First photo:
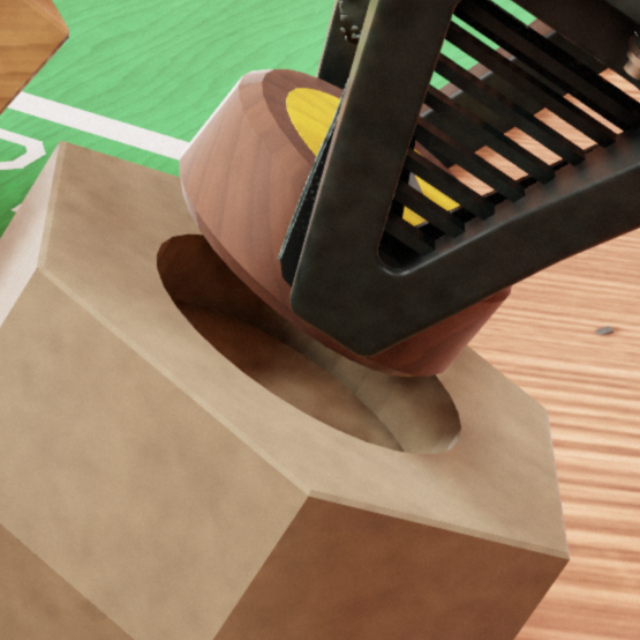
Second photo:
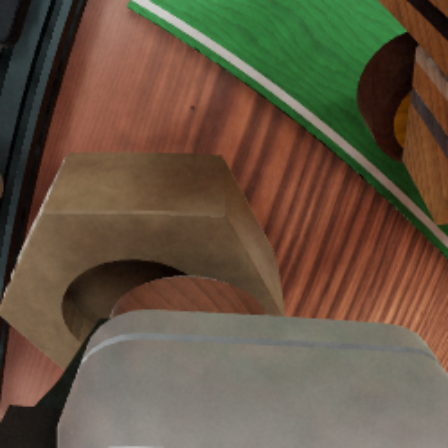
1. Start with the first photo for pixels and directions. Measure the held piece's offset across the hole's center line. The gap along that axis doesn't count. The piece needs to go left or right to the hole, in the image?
Right
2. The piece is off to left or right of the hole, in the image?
Left
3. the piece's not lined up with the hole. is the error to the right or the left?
to the left
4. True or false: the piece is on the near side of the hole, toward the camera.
False
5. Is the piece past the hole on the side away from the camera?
Yes
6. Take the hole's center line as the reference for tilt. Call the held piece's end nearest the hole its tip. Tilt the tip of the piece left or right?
Right
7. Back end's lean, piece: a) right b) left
a
